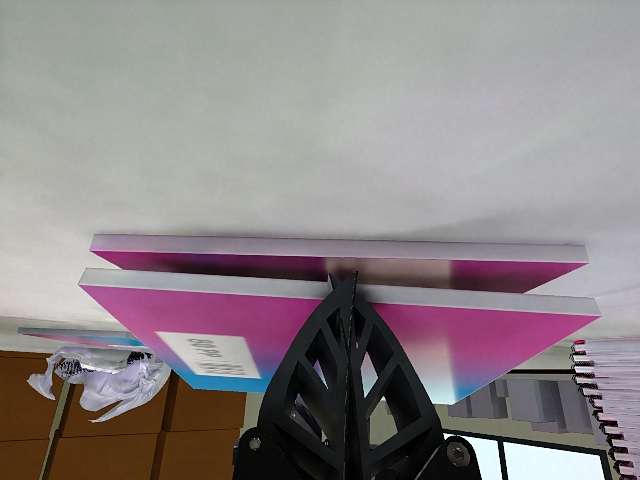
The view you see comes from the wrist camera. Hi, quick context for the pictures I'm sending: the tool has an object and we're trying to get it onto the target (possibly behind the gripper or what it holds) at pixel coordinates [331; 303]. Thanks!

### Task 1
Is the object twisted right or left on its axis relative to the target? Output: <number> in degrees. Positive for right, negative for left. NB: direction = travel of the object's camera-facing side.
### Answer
+2

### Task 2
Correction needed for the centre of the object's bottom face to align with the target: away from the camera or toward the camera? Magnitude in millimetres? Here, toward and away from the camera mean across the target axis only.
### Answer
Can't tell exactly from this view: somewhere between 3 mm away and 16 mm away. I'd look again from closer, or from another side.

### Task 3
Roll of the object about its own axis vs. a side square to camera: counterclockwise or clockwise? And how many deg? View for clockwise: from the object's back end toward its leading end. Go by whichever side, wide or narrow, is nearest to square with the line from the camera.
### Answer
clockwise, 2 deg

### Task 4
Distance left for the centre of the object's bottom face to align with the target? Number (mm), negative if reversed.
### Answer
-1

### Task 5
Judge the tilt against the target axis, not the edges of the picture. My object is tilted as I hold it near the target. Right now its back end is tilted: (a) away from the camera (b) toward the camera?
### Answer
b

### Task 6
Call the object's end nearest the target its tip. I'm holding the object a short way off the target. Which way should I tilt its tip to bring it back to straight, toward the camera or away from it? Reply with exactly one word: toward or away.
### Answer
toward

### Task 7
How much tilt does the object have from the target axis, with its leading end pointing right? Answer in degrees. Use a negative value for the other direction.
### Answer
+1
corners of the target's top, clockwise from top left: (87, 250), (591, 262), (446, 328), (217, 321)
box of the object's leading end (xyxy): [85, 267, 595, 394]
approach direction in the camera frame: [0.03, -0.93, 0.37]
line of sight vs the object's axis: 72 deg
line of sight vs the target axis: 78 deg
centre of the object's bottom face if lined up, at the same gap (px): (330, 352)
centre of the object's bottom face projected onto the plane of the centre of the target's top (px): (329, 301)
